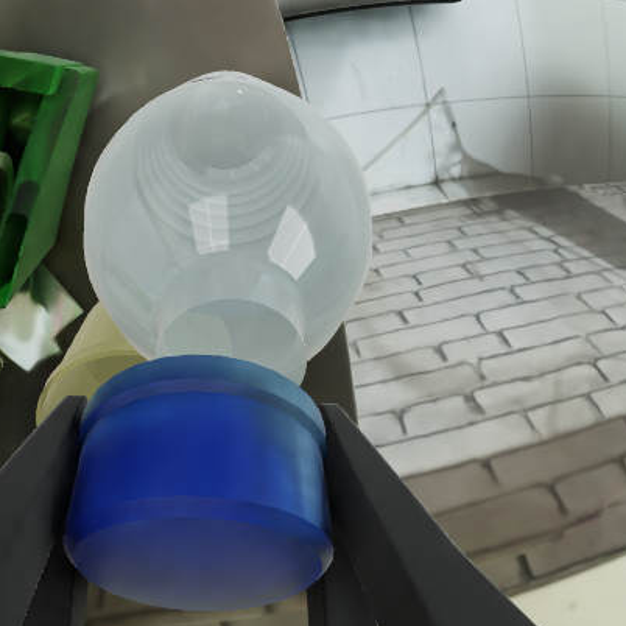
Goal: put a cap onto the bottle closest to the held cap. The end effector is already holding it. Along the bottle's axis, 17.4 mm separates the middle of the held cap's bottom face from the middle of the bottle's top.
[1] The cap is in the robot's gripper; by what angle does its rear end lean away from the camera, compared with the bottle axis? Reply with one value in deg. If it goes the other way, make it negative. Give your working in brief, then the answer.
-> Leading end at [202, 445]
20 mm back along its center line: [197, 575]
If it were straight, that would be at [198, 565]
The difference has a component of 11.5 px away from the camera
At about 4.1 px/mm, that's 11.5 / 4.1 = 2.8 mm
Its rear end leans asin(2.8 / 20) = 8° that way, so its leading end points towards the camera
Final answer: 8

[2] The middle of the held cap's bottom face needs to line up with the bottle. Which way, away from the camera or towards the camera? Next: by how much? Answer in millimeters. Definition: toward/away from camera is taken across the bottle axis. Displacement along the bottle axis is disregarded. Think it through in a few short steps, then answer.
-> Leading end at [202, 445], bottle at [230, 366]
Gap along the axis ≈ 17.4 mm
Pushed straight on, it lands at [205, 373]
Its miss has a component of 7.0 px away from the camera
Scale that way ≈ 4.71 px/mm
Offset = 7.0 / 4.71 = 1.5 mm
Final answer: Towards, 1.5 mm

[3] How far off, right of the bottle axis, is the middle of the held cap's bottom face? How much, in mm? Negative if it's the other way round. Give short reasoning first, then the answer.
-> Leading end at [202, 445], bottle at [230, 366]
Gap along the axis ≈ 17.4 mm
Pushed straight on, it lands at [205, 373]
Its miss has a component of 25.1 px left
Scale that way ≈ 5.84 px/mm
Offset = 25.1 / 5.84 = 4.3 mm
Final answer: -4.3

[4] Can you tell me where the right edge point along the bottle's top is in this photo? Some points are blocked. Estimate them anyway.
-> [307, 367]

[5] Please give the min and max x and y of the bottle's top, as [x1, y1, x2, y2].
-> [154, 299, 306, 422]

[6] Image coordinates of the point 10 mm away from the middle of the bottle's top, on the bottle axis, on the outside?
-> [231, 404]

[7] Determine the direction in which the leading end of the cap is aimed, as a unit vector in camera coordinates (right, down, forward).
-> [-0.01, -0.75, 0.66]

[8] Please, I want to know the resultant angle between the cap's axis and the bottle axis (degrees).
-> 8 degrees
